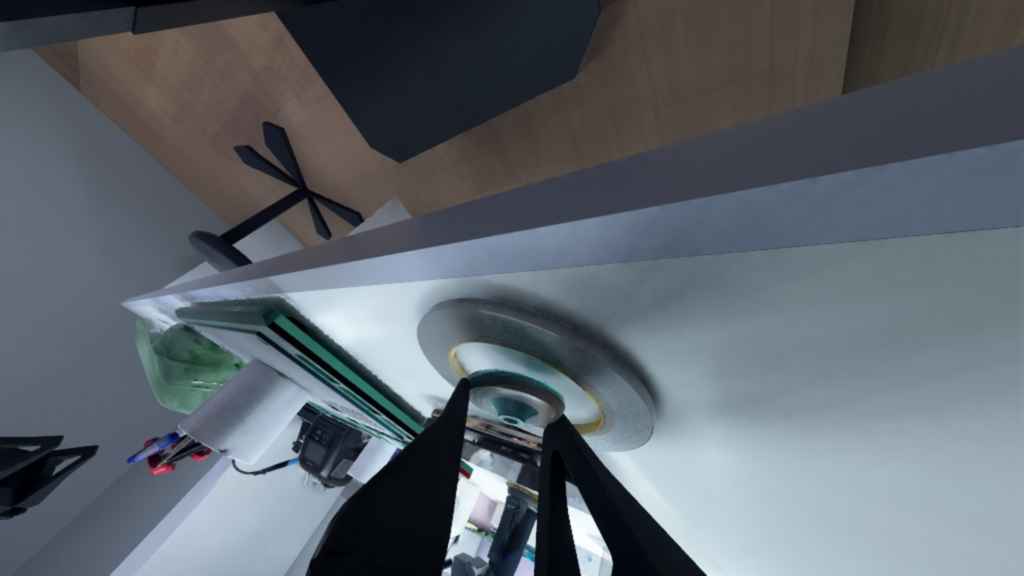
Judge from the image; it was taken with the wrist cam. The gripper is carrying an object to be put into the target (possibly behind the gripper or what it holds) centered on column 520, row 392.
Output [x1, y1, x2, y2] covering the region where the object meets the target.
[350, 200, 700, 550]
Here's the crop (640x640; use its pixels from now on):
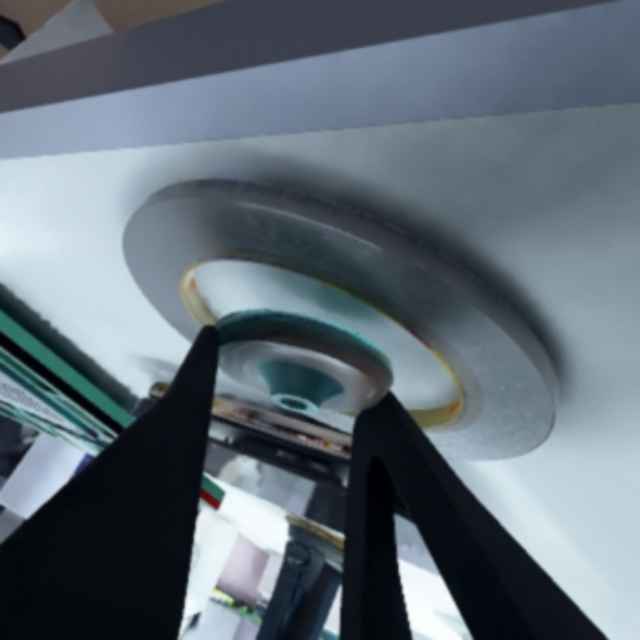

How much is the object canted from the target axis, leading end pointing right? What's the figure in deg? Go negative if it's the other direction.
-11

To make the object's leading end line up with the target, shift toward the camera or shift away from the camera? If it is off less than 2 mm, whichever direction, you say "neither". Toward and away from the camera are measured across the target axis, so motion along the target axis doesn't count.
away

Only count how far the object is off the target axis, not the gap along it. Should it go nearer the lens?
No

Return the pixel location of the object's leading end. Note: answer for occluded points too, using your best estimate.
(303, 345)

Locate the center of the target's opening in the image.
(311, 352)

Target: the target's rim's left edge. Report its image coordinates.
(182, 289)

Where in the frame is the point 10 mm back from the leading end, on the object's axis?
(293, 387)

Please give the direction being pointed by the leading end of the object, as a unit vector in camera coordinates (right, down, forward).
[0.23, -0.75, 0.62]

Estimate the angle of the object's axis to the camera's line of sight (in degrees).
69

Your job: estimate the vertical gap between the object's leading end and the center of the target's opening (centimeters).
0.59

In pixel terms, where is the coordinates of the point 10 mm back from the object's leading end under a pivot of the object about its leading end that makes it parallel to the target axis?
(286, 384)

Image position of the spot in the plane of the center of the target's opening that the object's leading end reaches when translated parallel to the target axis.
(312, 323)
